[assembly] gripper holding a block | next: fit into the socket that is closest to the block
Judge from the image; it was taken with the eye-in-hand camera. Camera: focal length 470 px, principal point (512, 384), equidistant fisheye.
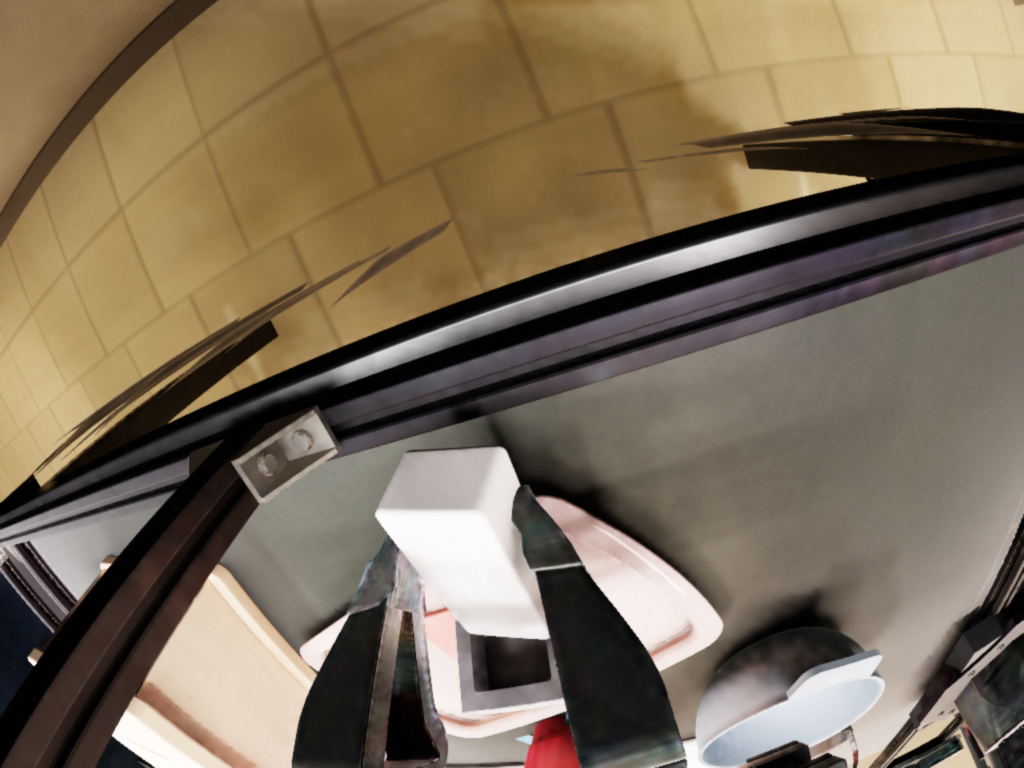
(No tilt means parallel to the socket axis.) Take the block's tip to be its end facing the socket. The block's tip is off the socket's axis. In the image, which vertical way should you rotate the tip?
Up

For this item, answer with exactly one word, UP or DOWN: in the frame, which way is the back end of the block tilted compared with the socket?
UP

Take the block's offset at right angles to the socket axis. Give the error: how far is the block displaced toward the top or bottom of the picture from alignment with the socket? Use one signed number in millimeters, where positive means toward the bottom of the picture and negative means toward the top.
-17.9 mm

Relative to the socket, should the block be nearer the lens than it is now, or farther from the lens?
Farther

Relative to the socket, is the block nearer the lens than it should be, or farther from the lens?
Nearer

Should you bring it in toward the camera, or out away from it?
Out away from it

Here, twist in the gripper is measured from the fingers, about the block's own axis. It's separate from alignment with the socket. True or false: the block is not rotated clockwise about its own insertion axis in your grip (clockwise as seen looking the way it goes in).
False

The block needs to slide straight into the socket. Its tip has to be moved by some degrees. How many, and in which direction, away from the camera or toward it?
6 degrees, toward the camera.

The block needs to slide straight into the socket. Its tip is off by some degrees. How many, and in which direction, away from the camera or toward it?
6 degrees, away from the camera.

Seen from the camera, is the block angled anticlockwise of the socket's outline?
No

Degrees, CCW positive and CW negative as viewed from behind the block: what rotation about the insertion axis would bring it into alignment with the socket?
13°

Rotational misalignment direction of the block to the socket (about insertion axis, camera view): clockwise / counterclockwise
clockwise
